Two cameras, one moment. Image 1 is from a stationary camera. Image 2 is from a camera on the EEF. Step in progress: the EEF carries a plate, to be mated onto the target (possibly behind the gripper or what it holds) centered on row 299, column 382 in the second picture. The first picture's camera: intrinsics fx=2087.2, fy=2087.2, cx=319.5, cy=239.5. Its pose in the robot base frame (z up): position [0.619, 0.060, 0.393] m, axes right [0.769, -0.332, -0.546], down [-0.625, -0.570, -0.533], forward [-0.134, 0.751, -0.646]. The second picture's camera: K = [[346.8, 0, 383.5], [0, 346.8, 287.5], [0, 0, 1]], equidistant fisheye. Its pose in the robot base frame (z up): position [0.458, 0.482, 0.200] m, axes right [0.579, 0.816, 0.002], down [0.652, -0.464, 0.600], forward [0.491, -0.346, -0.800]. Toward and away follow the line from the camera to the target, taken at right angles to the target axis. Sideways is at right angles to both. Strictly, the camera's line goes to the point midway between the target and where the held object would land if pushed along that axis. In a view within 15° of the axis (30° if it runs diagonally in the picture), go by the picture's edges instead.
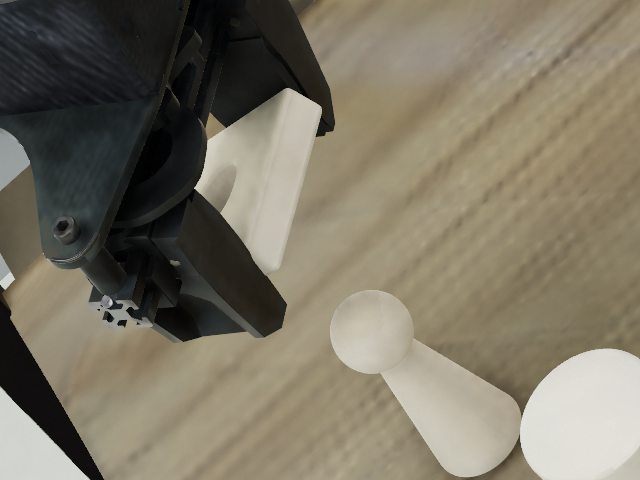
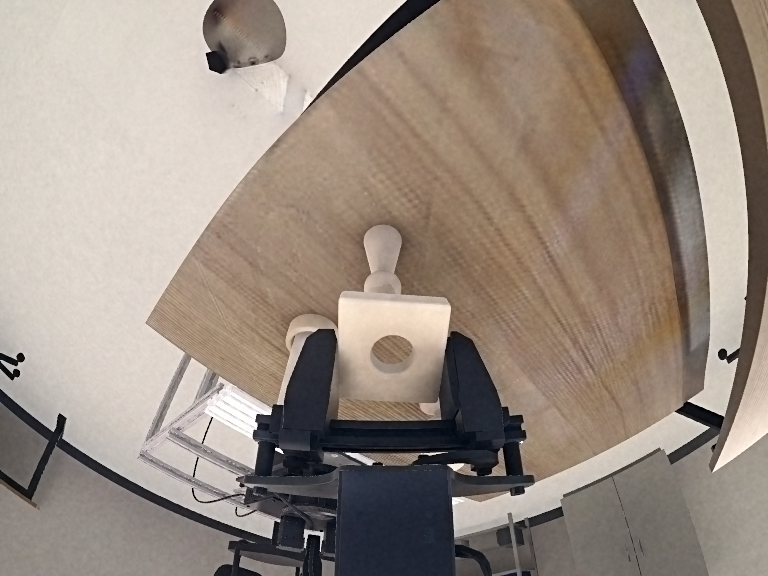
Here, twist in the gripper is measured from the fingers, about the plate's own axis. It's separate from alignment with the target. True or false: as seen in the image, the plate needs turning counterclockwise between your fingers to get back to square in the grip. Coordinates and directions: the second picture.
True
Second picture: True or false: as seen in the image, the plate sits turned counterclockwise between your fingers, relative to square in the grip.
False
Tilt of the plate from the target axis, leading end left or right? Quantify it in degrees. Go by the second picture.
1° left
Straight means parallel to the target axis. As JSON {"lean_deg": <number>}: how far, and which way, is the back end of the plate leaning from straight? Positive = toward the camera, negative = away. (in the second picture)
{"lean_deg": 21}
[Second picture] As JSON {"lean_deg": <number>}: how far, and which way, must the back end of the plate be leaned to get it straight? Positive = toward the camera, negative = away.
{"lean_deg": -21}
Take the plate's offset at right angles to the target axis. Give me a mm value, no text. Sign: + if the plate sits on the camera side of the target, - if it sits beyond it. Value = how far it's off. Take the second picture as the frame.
4.8
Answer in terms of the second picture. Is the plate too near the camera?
Yes
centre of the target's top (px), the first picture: (350, 311)
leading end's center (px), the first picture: (249, 219)
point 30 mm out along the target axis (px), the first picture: (278, 243)
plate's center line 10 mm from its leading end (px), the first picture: (212, 199)
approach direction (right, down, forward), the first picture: [0.55, 0.53, 0.65]
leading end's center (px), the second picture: (391, 344)
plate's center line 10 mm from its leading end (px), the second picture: (391, 355)
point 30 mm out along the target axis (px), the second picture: (382, 342)
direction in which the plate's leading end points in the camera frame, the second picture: [-0.01, -0.27, 0.96]
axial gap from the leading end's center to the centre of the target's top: 36.3 mm
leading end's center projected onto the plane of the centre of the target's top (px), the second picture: (389, 292)
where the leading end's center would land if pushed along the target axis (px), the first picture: (335, 301)
